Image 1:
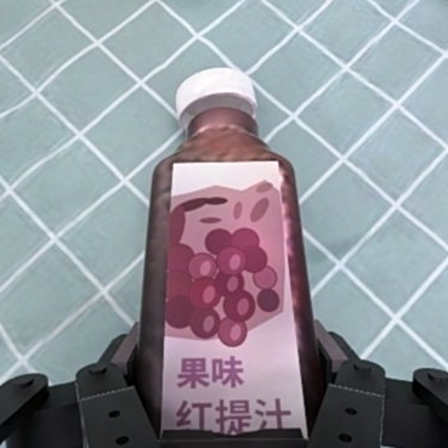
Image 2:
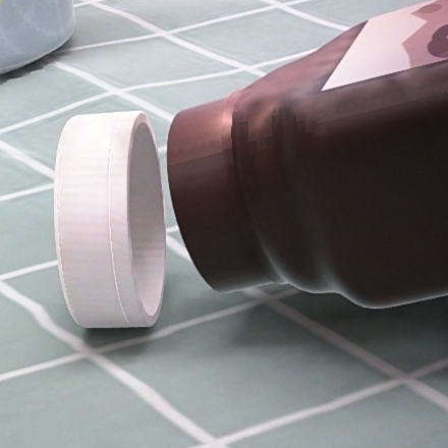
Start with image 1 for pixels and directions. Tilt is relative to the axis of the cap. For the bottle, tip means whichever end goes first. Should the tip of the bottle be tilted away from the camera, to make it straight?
No

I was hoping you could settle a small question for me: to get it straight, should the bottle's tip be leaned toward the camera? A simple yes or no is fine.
Yes

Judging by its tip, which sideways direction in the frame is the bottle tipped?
Right

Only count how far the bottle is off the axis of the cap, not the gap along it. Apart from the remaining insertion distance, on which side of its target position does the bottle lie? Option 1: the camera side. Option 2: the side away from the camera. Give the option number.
1

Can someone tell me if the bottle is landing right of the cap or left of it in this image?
It's landing right of it.

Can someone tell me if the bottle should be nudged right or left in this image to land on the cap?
It should be nudged left.

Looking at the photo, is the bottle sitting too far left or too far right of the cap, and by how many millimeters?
Too far right, 0.7 mm
